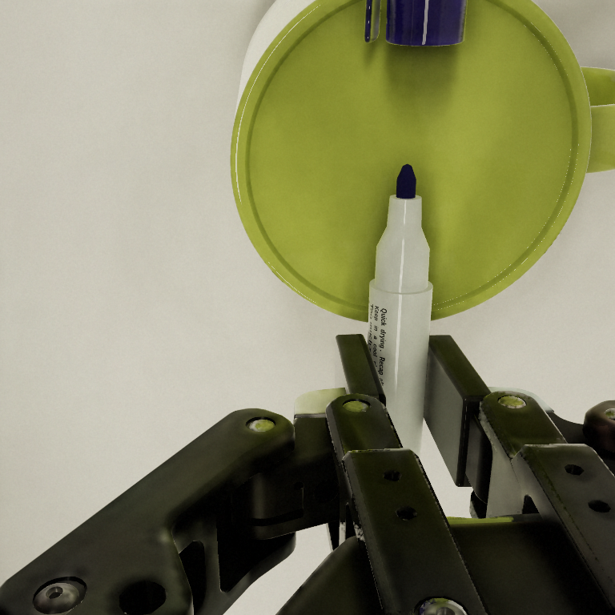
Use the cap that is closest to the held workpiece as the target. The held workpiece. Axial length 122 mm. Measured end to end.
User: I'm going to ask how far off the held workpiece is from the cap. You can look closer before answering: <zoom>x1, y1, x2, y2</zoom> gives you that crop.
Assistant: <zoom>250, 0, 610, 360</zoom>
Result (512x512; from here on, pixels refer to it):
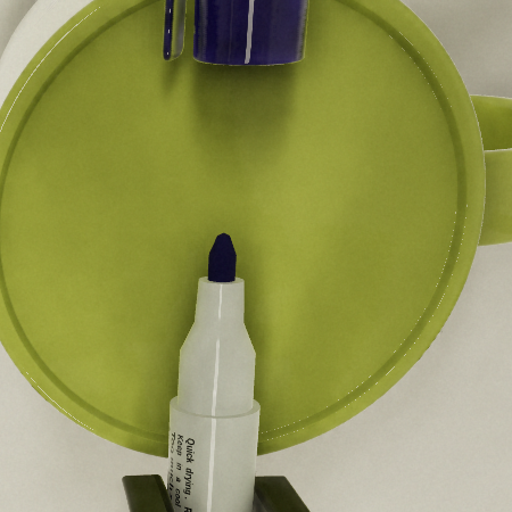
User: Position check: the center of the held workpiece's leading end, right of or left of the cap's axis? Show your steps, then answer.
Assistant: Leading end at [223, 232], cap at [248, 59]
Gap along the axis ≈ 26.1 mm
Pushed straight in, it lands at [233, 55]
Its miss has a component of 14.8 px left
Scale that way ≈ 7.06 px/mm
Offset = 14.8 / 7.06 = 2.1 mm
=> Left
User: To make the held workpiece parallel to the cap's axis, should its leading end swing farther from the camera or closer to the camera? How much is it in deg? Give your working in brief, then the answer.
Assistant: Leading end at [223, 232]
30 mm back along its center line: [214, 412]
If it were straight, that would be at [214, 403]
The difference has a component of 10.9 px closer to the camera
At about 2.58 px/mm, that's 10.9 / 2.58 = 4.2 mm
Its back end leans asin(4.2 / 30) = 8° that way, so its leading end points farther from the camera
=> 8° closer
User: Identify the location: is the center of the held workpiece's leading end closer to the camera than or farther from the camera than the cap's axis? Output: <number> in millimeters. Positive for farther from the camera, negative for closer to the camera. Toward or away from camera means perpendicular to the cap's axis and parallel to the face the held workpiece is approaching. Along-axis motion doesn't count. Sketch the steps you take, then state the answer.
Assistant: Leading end at [223, 232], cap at [248, 59]
Gap along the axis ≈ 26.1 mm
Pushed straight in, it lands at [233, 55]
Its miss has a component of 3.2 px farther from the camera
Scale that way ≈ 0.82 px/mm
Offset = 3.2 / 0.82 = 3.9 mm
=> 3.9
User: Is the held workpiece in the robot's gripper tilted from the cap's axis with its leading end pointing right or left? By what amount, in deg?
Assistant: 0°
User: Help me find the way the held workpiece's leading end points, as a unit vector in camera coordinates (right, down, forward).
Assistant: [0.00, -0.94, -0.34]
